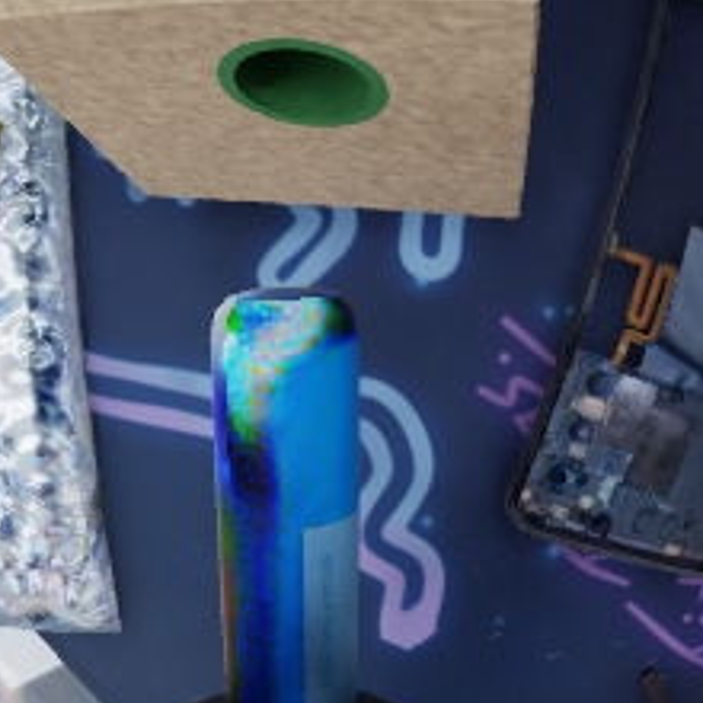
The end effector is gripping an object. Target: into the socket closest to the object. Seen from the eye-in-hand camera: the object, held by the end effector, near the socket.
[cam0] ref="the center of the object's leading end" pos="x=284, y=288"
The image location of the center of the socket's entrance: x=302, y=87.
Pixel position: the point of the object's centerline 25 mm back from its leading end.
x=287, y=473
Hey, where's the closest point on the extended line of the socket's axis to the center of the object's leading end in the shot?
x=268, y=286
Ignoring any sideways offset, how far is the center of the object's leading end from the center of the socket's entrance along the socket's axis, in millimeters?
30 mm
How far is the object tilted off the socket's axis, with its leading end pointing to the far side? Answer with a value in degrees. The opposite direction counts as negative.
-17
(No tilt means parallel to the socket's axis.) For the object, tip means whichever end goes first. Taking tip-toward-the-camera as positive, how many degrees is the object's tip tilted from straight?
17 degrees
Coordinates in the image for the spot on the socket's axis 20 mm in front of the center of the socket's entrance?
x=280, y=215
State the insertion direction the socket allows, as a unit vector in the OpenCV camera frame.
[0.16, -0.95, 0.28]
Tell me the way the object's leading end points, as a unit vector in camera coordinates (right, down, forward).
[-0.02, -1.00, -0.02]
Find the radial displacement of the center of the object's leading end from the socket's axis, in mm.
2
